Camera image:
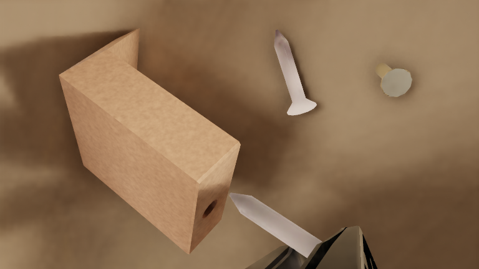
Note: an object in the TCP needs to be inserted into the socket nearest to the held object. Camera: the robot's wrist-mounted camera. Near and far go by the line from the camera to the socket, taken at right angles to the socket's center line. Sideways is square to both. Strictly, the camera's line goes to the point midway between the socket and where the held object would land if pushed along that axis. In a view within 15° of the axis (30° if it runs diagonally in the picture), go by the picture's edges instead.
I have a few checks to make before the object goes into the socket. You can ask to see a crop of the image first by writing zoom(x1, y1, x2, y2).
zoom(140, 79, 330, 269)
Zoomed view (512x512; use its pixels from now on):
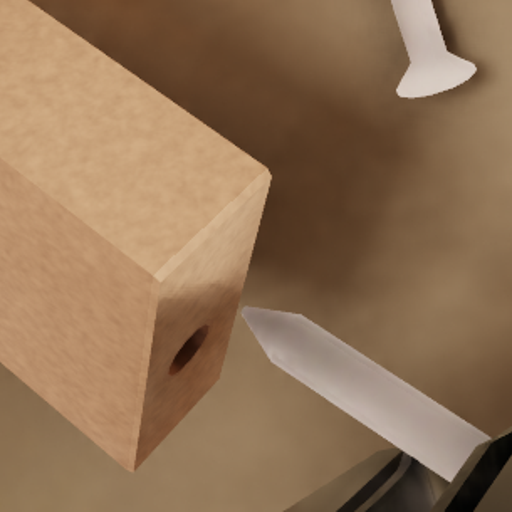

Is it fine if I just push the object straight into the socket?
No. Tilt the object's back end 3° down in the image and 4° away from the camera, pivoting on its leading end. Shift the object 5.1 mm down in the image and 3.0 mm away from the camera. Then slide it straight in.
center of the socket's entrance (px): (188, 350)
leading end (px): (243, 309)
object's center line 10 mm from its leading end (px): (350, 380)
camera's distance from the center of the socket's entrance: 8.5 cm
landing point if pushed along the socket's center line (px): (221, 292)
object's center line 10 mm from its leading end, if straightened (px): (346, 387)
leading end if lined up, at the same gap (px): (210, 367)
